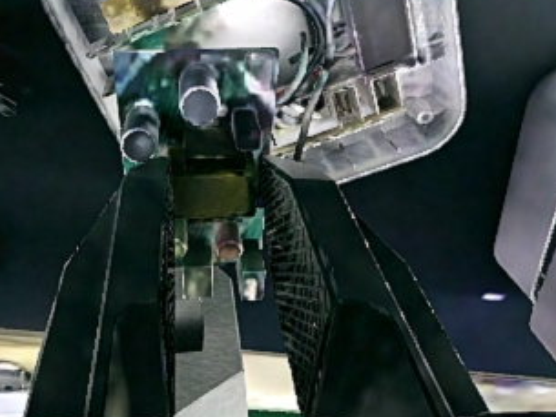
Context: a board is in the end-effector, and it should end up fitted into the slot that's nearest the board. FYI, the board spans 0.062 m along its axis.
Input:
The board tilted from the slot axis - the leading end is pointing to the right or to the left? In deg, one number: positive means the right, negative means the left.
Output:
-6
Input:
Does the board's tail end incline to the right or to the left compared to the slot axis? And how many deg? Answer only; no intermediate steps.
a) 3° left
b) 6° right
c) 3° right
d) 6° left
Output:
b
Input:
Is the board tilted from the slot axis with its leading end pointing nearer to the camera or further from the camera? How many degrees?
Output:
further, 2°
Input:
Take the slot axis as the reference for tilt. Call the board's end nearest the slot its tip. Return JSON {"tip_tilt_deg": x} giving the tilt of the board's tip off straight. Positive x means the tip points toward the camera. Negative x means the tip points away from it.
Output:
{"tip_tilt_deg": -2}
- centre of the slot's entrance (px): (138, 328)
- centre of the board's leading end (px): (197, 282)
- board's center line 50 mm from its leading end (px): (197, 113)
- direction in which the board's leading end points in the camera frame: [0.01, 0.85, 0.53]
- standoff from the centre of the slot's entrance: 16.1 mm
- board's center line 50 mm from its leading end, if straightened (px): (172, 114)
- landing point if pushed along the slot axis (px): (203, 322)
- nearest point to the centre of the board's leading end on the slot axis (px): (128, 289)
